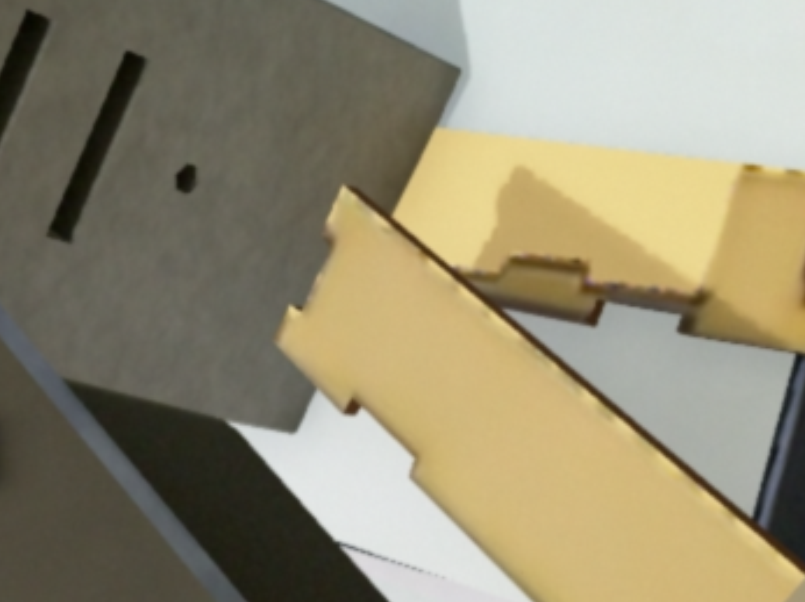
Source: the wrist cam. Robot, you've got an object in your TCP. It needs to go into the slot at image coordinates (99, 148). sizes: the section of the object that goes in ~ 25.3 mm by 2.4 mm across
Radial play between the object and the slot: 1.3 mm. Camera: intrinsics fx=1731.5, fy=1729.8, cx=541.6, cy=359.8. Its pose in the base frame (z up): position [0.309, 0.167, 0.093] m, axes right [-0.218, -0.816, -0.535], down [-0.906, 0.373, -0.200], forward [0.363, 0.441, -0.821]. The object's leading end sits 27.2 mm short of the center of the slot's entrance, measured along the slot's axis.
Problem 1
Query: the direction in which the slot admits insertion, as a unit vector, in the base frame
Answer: [0.73, 0.68, 0.00]
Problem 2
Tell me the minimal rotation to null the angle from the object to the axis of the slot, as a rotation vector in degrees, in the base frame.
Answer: [3, -4, 8]
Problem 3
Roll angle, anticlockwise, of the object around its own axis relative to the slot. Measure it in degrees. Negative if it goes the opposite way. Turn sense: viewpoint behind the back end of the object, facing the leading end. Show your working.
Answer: Across its leading end, its midline runs from (279, 341) to (348, 184)
Matched to the slot, that would run from (269, 339) to (358, 187)
So it's rolled about 9° anticlockwise
Answer: 9
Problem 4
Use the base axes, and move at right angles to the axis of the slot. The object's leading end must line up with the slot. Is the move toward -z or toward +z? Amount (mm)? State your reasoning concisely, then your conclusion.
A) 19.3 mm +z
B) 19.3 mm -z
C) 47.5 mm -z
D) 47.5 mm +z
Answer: Move toward the bottom of the picture ≈ 1.2 mm, along [-0.68, 0.73, 0.12]
Move away from the viewer ≈ -19.3 mm, along [-0.08, 0.09, -0.99]
z: 1.2 × 0.12 + -19.3 × -0.99 = 19.3 mm
Answer: A
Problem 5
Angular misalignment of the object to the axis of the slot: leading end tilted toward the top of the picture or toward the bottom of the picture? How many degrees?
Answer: up, 9°
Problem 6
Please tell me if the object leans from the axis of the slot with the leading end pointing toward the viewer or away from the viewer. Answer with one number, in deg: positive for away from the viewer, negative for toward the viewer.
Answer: 4
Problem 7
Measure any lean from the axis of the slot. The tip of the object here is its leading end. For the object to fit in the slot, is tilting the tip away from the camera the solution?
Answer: No
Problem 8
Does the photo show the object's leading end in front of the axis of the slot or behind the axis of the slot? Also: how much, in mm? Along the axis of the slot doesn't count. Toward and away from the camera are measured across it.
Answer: behind, 19.3 mm
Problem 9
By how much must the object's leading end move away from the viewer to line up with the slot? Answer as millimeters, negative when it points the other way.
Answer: -19.3
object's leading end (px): (313, 264)
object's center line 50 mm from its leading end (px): (527, 465)
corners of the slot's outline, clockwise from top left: (126, 49), (153, 60), (73, 244), (45, 236)
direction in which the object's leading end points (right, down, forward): [-0.59, -0.52, 0.62]
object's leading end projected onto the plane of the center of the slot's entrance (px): (194, 194)
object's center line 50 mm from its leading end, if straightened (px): (577, 419)
